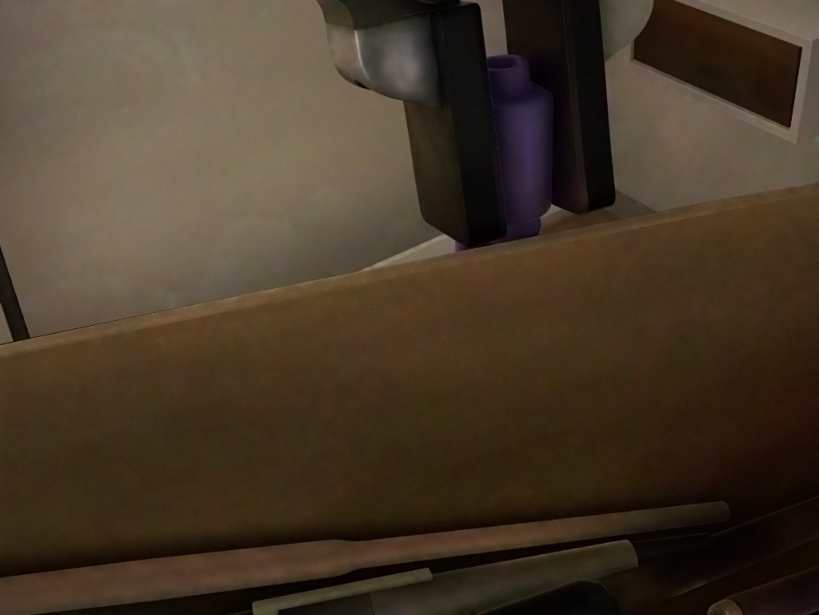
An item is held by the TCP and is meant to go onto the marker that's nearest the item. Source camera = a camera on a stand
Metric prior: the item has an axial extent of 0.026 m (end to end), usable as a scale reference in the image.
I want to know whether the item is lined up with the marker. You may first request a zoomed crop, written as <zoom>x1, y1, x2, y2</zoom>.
<zoom>360, 0, 740, 380</zoom>
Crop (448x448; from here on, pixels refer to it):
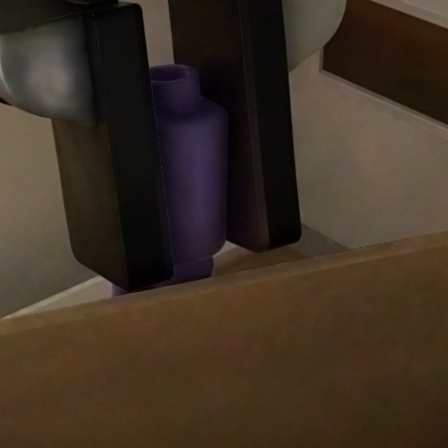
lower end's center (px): (172, 244)
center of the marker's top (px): (164, 260)
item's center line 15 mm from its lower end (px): (168, 148)
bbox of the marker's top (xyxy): [114, 233, 214, 288]
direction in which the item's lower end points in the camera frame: [0.09, 0.86, 0.50]
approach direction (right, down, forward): [0.02, 0.79, 0.61]
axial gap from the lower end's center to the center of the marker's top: 7.4 mm
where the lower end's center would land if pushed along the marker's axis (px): (171, 285)
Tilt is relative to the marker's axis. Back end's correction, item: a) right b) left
a
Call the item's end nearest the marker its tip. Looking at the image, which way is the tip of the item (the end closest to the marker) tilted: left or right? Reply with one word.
right
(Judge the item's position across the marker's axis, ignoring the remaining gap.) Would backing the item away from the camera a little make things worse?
No
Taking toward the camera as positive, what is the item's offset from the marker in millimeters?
6.8 mm
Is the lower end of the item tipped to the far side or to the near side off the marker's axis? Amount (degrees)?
7.0 degrees to the near side
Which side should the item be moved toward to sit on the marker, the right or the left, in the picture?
left
